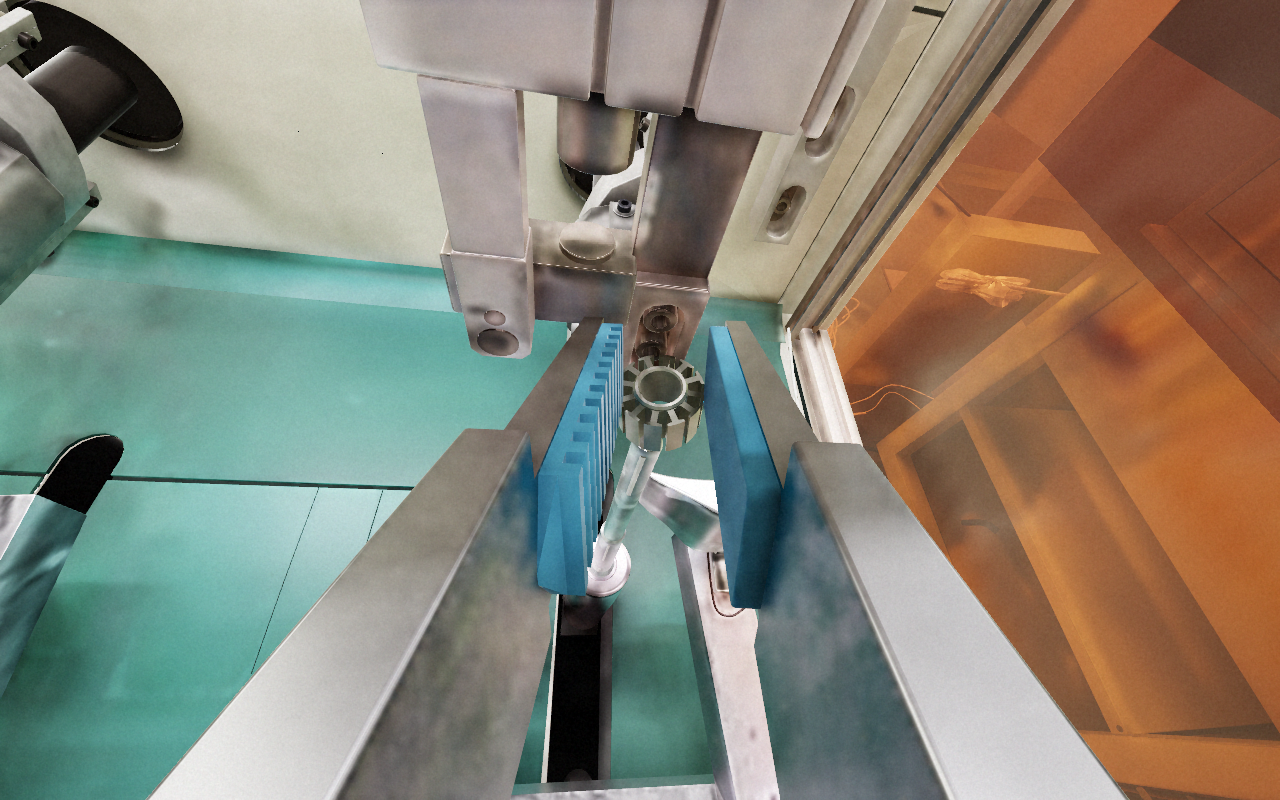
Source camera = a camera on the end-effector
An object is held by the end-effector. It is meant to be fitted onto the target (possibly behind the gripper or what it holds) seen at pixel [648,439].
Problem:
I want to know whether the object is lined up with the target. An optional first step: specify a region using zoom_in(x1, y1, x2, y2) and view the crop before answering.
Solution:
zoom_in(590, 360, 720, 490)
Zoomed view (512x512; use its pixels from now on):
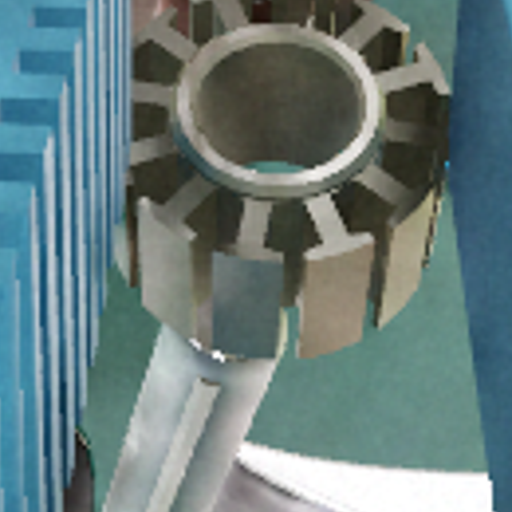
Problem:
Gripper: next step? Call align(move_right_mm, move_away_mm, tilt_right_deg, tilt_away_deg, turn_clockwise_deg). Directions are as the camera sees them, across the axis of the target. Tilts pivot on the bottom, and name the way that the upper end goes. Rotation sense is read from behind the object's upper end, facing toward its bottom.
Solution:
align(-0.3, 0.2, 10, 1, 0)
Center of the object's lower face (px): (271, 227)
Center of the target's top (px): (231, 313)
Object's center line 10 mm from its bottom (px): (277, 118)
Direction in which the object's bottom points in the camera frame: [0.00, 0.57, 0.82]
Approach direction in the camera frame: [-0.16, 0.53, 0.83]
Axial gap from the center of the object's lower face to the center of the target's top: 10.8 mm
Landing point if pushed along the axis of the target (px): (235, 318)
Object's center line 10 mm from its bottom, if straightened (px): (310, 126)
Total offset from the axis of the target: 0.4 mm
